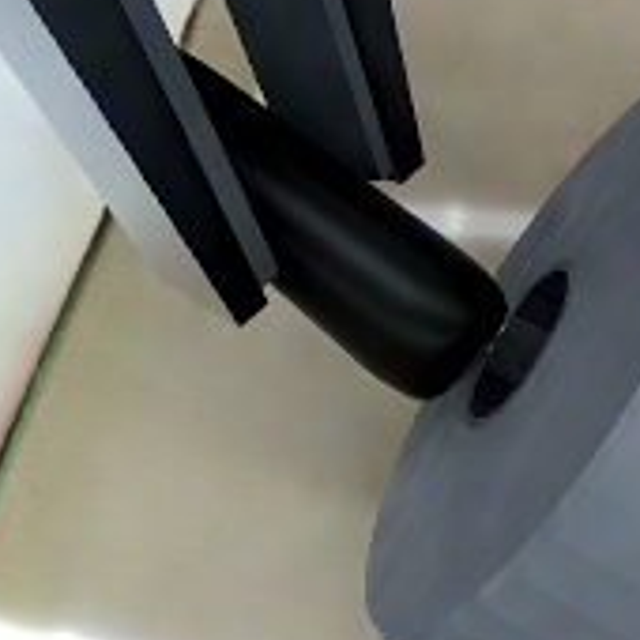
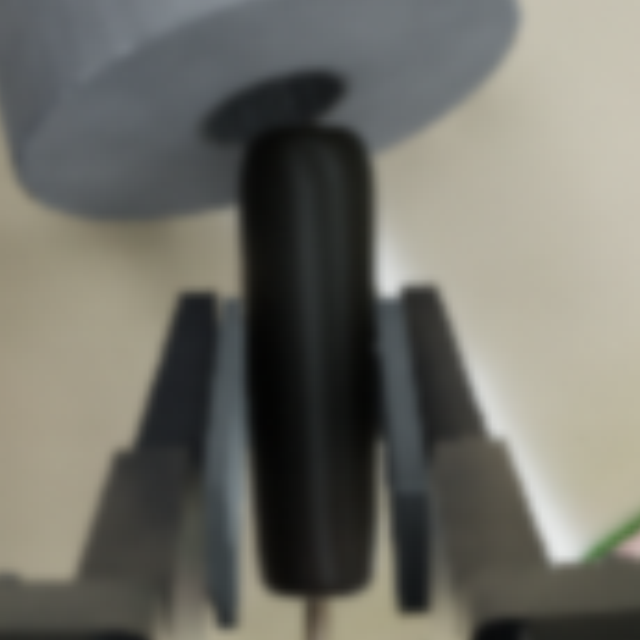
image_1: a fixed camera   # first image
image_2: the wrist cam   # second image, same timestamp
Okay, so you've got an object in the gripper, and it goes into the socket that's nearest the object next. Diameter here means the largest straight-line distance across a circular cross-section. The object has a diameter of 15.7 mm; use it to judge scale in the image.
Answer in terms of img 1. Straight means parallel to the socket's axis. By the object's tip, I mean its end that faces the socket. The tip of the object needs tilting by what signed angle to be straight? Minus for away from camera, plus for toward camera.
-19°
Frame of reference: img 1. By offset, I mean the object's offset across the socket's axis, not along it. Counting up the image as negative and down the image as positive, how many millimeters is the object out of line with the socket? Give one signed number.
+3.4 mm
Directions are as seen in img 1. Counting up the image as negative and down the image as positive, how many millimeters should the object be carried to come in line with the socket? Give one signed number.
-3.4 mm
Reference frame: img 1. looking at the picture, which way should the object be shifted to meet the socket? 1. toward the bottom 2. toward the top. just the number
2
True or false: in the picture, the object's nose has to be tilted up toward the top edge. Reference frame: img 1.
True
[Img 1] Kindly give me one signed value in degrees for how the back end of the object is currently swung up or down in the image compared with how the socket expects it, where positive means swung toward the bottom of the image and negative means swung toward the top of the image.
-10°
